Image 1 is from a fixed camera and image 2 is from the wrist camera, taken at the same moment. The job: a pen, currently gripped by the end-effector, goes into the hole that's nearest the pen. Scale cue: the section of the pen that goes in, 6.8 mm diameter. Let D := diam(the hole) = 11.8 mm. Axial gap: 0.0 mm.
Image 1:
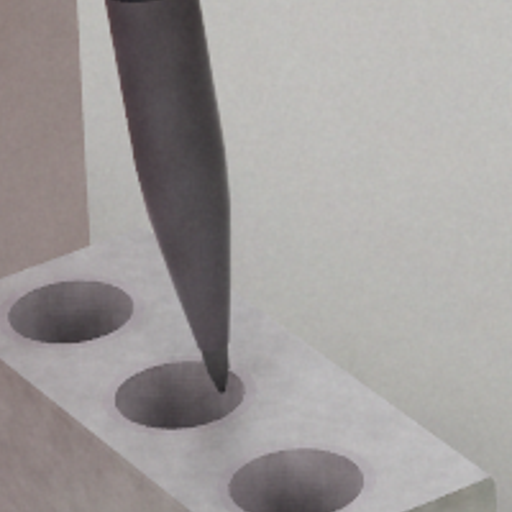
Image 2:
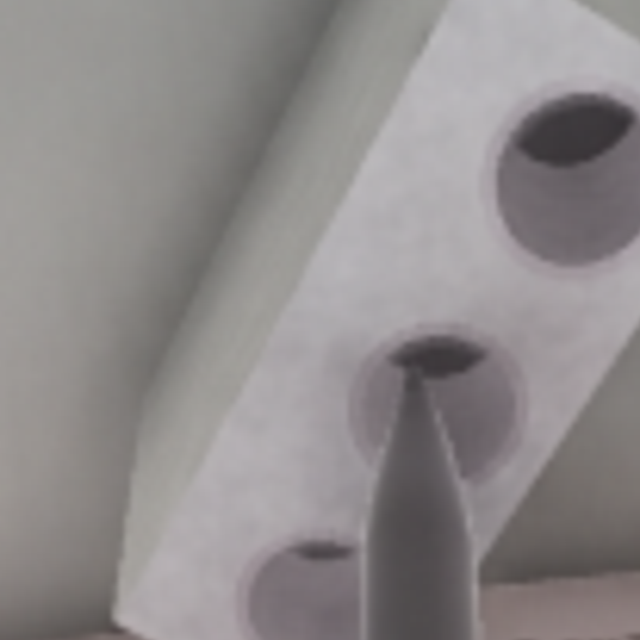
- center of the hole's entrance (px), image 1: [179, 395]
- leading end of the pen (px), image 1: [221, 391]
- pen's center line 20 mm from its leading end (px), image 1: [188, 196]
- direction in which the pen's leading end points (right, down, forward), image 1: [0.15, 0.87, 0.47]
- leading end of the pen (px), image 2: [414, 369]
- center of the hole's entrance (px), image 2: [438, 410]
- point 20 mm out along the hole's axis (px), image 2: [441, 554]
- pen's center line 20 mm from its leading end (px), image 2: [416, 532]
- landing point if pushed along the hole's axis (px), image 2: [414, 369]
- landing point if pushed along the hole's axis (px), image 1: [221, 391]
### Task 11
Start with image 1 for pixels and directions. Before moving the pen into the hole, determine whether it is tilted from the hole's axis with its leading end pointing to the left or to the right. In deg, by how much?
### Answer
4.1 deg right
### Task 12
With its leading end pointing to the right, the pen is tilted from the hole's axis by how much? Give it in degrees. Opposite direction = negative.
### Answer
4.1
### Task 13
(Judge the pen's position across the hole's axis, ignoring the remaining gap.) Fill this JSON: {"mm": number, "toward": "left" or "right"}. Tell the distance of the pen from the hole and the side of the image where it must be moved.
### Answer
{"mm": 4, "toward": "left"}
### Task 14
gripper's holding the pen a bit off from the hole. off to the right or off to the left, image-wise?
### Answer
to the right
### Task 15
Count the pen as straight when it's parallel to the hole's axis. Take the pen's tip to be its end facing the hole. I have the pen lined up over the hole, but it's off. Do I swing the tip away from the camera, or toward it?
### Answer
Away from the camera.
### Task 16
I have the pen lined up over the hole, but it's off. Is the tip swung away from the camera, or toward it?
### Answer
Toward the camera.
